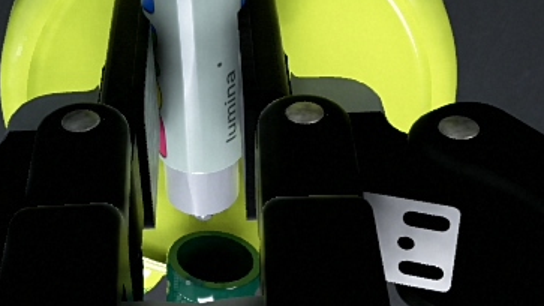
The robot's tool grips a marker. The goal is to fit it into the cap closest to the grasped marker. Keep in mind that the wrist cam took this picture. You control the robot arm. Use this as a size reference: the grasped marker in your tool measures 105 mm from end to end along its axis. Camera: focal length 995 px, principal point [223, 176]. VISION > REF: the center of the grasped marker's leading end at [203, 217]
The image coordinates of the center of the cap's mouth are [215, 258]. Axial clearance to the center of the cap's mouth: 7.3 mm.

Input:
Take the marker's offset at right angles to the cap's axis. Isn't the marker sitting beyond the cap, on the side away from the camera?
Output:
Yes

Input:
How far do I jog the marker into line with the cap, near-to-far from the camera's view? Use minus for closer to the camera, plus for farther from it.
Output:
-2.7 mm

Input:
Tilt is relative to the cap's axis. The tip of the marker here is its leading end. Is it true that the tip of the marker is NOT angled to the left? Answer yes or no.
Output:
yes

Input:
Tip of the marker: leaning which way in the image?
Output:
Right

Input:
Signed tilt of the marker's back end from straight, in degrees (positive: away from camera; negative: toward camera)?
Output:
-12°

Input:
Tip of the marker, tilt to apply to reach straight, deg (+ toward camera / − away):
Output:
12°

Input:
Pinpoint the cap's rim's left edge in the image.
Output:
[176, 253]

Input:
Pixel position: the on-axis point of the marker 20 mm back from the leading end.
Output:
[199, 138]

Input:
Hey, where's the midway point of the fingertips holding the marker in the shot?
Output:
[197, 41]

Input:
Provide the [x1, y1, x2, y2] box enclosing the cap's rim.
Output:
[176, 235, 253, 282]

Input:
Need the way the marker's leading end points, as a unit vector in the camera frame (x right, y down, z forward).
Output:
[0.02, 0.72, 0.69]

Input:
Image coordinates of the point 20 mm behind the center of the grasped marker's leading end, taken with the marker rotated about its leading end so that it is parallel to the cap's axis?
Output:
[214, 126]

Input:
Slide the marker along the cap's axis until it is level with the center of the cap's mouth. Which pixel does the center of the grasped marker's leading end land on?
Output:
[200, 247]
